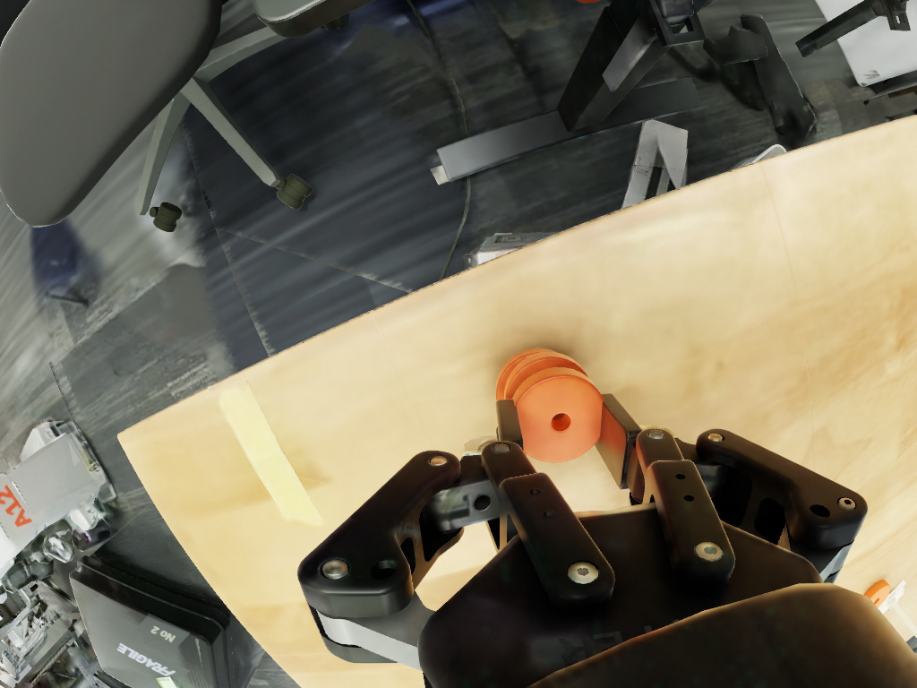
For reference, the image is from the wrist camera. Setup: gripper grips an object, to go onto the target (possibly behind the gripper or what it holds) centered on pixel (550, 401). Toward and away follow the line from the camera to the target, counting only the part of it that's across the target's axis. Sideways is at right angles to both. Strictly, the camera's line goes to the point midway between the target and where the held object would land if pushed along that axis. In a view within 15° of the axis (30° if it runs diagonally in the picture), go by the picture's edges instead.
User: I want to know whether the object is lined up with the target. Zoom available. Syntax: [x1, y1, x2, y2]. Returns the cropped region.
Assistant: [470, 320, 640, 490]
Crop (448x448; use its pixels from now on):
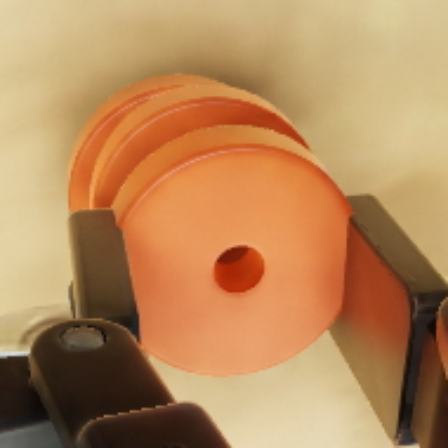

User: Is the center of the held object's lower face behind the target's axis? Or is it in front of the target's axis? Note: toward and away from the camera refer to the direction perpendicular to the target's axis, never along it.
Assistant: behind

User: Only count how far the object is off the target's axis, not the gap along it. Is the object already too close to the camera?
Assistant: No

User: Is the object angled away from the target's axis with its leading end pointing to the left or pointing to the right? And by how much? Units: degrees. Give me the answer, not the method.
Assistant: 1° left

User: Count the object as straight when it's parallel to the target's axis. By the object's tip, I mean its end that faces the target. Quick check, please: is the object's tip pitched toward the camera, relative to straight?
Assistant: Yes
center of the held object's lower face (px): [224, 239]
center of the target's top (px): [210, 214]
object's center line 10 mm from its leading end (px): [236, 267]
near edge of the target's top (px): [167, 107]
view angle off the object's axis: 26°
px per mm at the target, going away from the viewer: 6.0
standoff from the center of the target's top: 0.0061 m
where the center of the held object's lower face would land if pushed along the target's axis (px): [218, 224]
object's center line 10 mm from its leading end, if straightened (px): [234, 264]
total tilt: 3°
